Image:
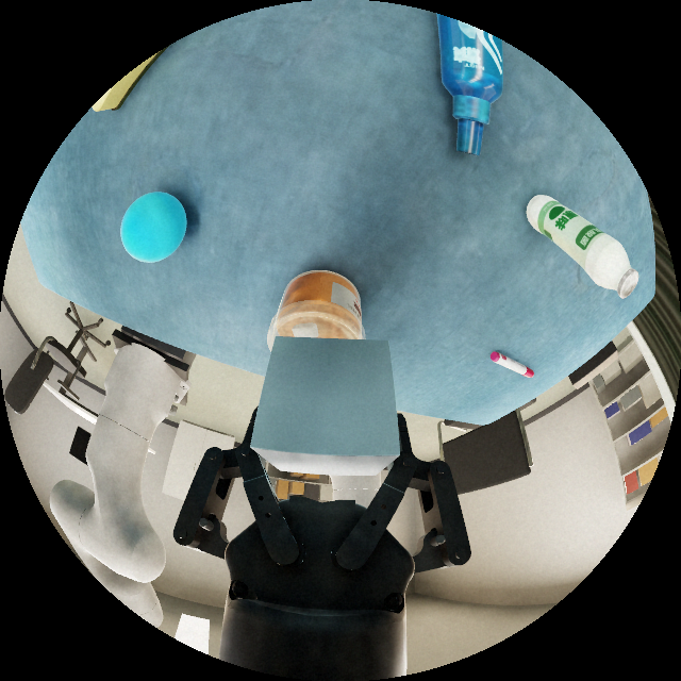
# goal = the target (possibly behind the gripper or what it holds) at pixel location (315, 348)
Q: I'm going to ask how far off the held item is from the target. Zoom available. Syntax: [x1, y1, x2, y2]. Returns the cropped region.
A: [210, 210, 490, 490]
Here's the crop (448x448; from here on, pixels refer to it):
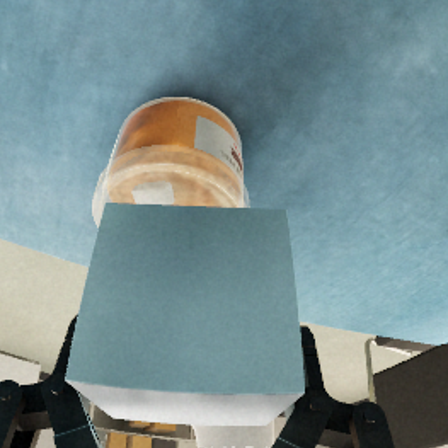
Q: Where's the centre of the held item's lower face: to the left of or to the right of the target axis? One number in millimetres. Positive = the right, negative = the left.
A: +14.1
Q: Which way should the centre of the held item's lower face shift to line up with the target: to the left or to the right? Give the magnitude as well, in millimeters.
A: 14.1 mm left
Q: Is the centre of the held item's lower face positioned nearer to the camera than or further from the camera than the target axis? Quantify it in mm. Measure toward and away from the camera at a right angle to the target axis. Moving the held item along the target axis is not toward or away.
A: 17.5 mm nearer
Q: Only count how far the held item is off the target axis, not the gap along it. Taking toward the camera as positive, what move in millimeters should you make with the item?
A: -17.5 mm
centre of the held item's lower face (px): (195, 256)
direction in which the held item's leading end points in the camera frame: [0.03, -0.76, 0.65]
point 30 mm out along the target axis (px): (163, 270)
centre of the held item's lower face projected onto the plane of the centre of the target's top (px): (198, 203)
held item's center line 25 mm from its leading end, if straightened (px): (192, 306)
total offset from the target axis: 22.5 mm
